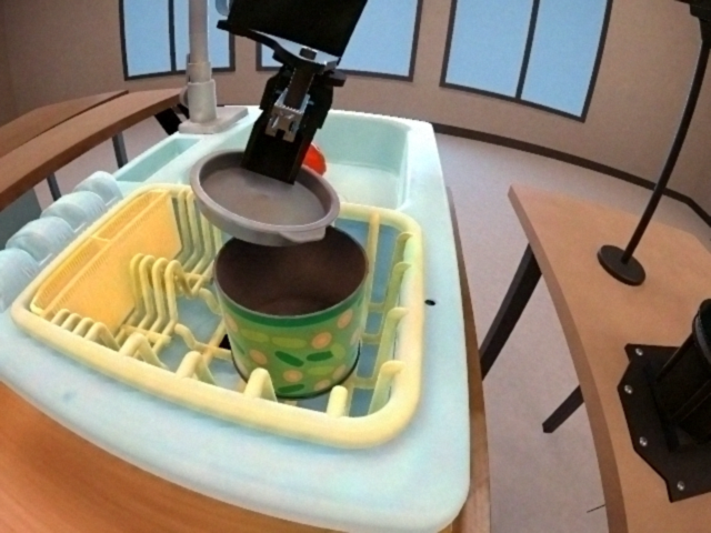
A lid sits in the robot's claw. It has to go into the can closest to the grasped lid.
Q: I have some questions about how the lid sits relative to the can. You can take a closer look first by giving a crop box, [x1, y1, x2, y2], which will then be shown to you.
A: [100, 120, 410, 430]
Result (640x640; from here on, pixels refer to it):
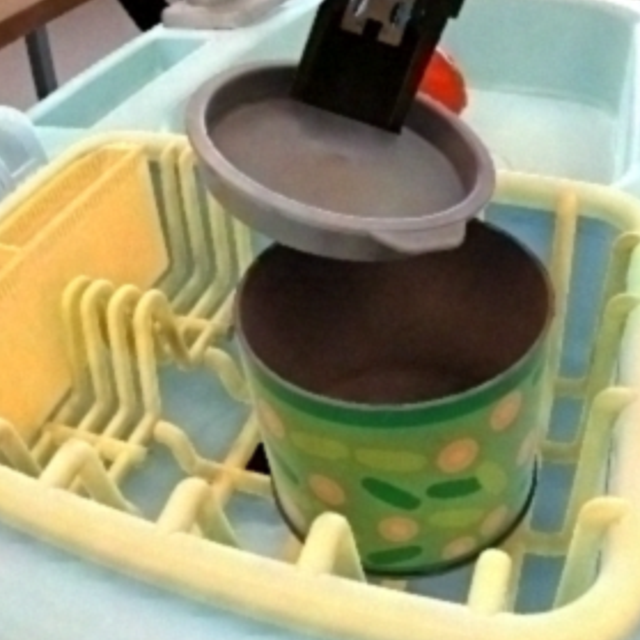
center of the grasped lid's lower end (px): (333, 171)
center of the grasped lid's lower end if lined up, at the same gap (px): (390, 229)
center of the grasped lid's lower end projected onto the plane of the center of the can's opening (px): (338, 227)
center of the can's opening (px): (392, 290)
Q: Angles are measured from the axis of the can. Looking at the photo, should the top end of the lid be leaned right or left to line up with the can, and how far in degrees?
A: Left, 17°
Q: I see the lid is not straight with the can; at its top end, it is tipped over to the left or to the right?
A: It is tipped to the right.
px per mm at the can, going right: 5.1
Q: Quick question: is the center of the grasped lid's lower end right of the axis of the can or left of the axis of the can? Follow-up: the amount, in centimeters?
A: 1.04 cm left
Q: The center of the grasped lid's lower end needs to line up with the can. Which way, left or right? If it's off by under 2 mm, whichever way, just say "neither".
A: right
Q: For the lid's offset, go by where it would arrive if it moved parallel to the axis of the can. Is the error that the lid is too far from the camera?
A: Yes
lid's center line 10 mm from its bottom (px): (345, 131)
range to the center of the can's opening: 14.3 cm
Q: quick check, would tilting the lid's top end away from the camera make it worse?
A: no
